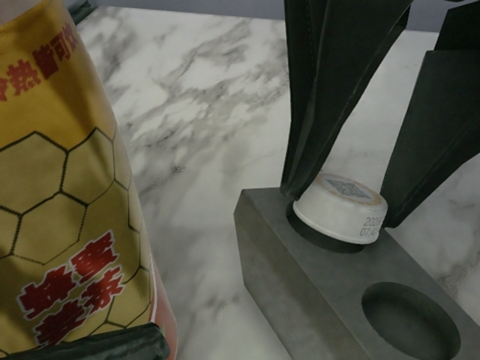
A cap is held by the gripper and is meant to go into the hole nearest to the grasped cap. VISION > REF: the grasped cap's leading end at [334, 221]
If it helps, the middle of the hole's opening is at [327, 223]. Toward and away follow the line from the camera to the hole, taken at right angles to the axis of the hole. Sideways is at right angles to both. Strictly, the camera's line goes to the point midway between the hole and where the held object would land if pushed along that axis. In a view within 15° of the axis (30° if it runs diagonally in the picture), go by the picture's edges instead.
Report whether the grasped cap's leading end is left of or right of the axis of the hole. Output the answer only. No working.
right
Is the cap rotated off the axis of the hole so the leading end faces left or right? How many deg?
right, 3°
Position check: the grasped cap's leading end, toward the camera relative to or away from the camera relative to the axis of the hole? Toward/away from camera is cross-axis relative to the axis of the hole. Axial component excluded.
toward
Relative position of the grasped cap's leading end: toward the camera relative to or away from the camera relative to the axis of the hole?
toward
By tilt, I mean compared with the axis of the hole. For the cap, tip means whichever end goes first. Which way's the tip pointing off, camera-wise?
Toward the camera.
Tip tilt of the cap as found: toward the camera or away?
As found, the tip is tilted 11° toward the camera.
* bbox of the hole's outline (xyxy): [285, 197, 368, 253]
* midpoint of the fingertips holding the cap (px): [342, 213]
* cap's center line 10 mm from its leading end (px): [344, 195]
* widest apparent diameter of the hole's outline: 89 px
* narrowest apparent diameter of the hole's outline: 46 px
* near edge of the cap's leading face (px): [327, 236]
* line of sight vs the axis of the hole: 59°
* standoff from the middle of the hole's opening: 4.5 mm
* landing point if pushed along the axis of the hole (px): [329, 230]
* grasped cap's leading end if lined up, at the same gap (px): [331, 213]
